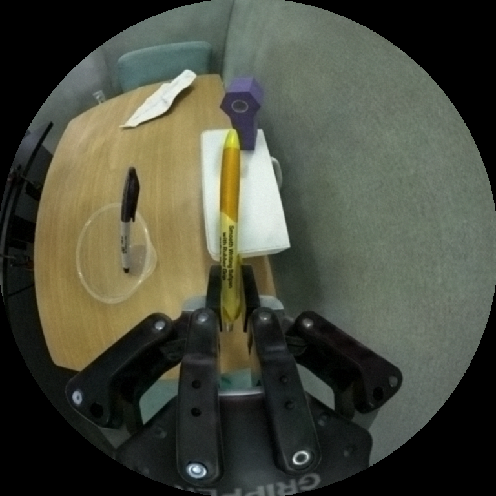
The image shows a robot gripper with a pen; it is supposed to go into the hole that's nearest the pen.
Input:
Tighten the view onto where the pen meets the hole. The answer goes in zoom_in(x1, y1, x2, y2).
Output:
zoom_in(170, 80, 270, 180)
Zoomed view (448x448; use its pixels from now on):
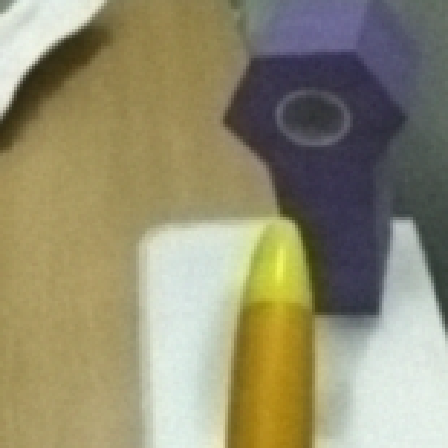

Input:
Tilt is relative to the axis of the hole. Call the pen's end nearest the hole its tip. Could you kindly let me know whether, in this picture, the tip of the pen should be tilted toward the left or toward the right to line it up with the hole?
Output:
The tip should be tilted toward the right.

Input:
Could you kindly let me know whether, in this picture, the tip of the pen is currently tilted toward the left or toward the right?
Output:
The tip is tilted toward the left.

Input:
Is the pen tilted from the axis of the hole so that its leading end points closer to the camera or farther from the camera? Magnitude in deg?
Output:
closer, 17°

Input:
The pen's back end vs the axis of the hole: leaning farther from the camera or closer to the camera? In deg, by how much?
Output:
farther, 17°
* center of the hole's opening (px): (312, 118)
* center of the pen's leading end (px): (281, 223)
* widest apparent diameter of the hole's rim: 65 px
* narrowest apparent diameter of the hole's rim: 49 px
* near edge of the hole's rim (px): (320, 94)
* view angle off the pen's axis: 59°
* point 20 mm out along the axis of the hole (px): (293, 181)
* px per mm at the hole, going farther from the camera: 4.4
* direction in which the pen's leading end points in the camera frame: [0.02, -0.99, -0.14]
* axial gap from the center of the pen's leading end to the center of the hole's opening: 32 mm
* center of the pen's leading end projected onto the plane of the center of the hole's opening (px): (313, 116)
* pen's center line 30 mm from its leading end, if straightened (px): (241, 371)
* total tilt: 19°
